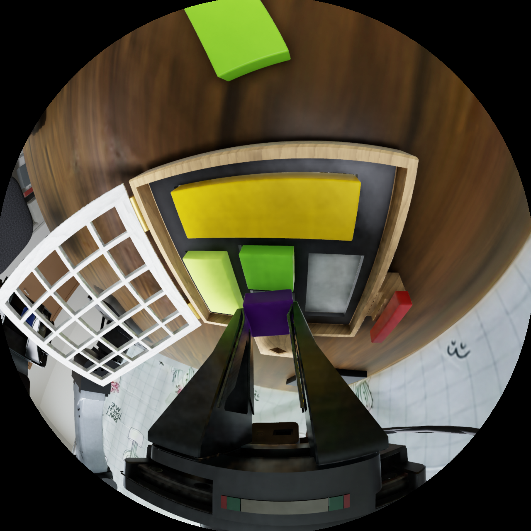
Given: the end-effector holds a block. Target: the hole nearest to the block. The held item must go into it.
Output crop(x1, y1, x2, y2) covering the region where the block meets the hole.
crop(220, 230, 330, 340)
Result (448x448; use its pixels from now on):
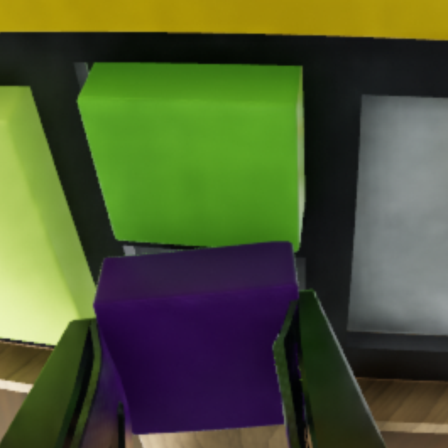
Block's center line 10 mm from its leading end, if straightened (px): [197, 375]

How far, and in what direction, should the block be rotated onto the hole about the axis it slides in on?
4 degrees clockwise

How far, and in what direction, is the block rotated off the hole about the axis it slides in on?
4 degrees counterclockwise

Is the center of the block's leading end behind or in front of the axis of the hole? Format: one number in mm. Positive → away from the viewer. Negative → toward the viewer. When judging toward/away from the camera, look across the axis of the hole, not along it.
-12.7

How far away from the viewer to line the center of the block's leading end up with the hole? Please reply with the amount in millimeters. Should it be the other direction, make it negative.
12.7

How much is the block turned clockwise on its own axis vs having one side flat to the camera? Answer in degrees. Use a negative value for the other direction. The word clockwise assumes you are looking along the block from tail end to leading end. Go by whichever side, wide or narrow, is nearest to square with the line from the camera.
-9

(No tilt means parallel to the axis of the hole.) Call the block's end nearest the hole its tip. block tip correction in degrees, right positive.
6
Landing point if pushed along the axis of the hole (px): [220, 260]
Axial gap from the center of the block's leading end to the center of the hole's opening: 11.4 mm

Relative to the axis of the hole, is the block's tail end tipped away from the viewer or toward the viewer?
Toward

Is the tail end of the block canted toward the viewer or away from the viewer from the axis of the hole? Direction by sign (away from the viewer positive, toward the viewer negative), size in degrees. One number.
-16

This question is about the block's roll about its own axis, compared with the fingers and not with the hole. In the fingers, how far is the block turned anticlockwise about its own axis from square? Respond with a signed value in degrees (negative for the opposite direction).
-1
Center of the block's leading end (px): [208, 318]
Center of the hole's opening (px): [219, 305]
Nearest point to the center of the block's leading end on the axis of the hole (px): [208, 361]
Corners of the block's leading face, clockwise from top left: [102, 255], [292, 236], [304, 372], [137, 386]
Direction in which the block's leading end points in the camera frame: [0.05, -0.47, 0.88]
